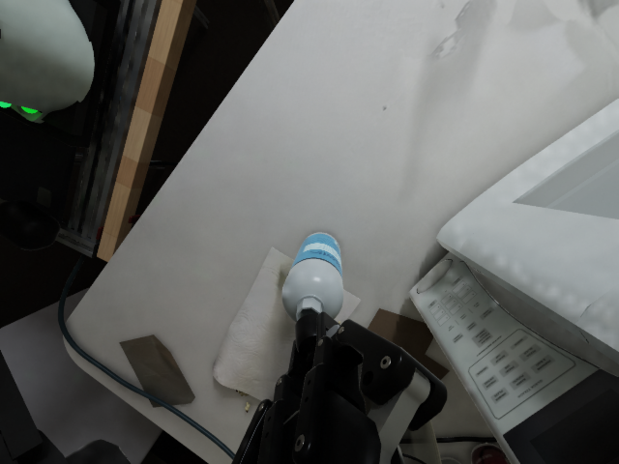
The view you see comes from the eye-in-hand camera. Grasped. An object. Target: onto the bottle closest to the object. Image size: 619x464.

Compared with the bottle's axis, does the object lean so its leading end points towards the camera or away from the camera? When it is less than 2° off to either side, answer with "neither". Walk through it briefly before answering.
Leading end at [311, 326]
20 mm back along its center line: [314, 345]
If it were straight, that would be at [308, 342]
The difference has a component of 2.5 px away from the camera
At about 1.14 px/mm, that's 2.5 / 1.14 = 2.2 mm
Its tail end leans asin(2.2 / 20) = 6° that way, so its leading end points towards the camera
Answer: Towards
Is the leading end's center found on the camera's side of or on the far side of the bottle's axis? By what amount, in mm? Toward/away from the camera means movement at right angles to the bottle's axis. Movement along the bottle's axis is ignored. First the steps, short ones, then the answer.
Leading end at [311, 326], bottle at [308, 318]
Gap along the axis ≈ 8.7 mm
Pushed straight on, it lands at [312, 320]
Its miss has a component of 1.3 px away from the camera
Scale that way ≈ 1.02 px/mm
Offset = 1.3 / 1.02 = 1.3 mm
Answer: Far side, 1.3 mm
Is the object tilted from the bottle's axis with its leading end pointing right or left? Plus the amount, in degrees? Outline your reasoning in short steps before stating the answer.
Leading end at [311, 326]
20 mm back along its center line: [314, 345]
If it were straight, that would be at [308, 342]
The difference has a component of 6.3 px right
At about 1.33 px/mm, that's 6.3 / 1.33 = 4.7 mm
Its tail end leans asin(4.7 / 20) = 14° that way, so its leading end points left
Answer: Left, 14°
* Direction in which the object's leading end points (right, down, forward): [-0.13, -0.36, 0.92]
